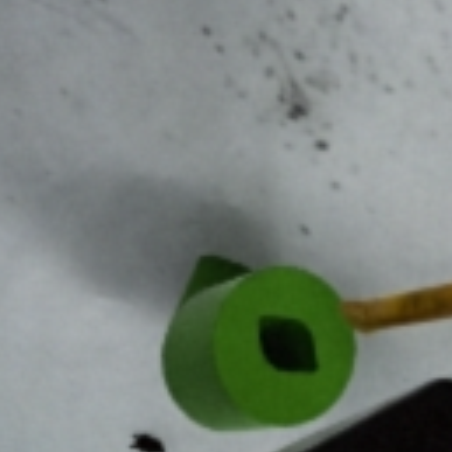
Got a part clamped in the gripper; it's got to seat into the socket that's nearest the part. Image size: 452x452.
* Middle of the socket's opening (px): (288, 344)
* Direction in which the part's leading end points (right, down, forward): [-0.57, 0.22, 0.80]
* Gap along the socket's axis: 14.1 mm
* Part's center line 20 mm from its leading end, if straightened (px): (406, 305)
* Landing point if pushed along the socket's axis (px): (321, 325)
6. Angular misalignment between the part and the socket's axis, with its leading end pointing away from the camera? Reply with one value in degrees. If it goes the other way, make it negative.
1
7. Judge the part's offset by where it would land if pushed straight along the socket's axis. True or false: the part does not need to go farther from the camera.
True
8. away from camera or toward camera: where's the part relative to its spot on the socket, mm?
away from camera, 8.6 mm
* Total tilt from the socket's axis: 2°
